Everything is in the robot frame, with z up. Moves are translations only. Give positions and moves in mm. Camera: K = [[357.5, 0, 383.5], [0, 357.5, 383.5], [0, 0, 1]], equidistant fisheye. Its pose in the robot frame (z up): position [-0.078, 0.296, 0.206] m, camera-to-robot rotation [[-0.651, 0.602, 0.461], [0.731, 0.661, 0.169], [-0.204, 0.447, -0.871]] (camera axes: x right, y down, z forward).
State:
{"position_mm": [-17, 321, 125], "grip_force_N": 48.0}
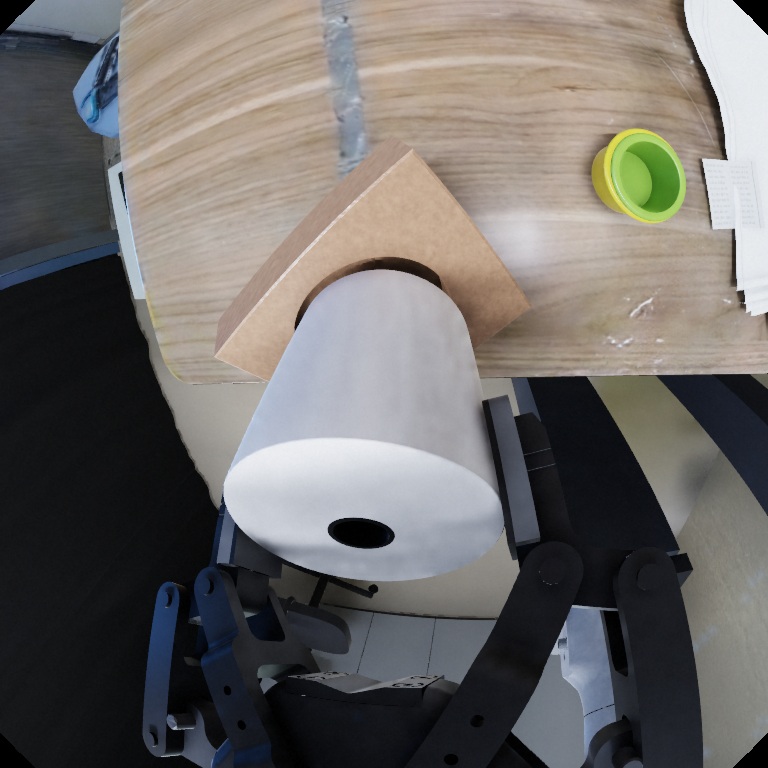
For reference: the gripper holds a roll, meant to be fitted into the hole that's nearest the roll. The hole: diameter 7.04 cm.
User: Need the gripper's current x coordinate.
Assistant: -17
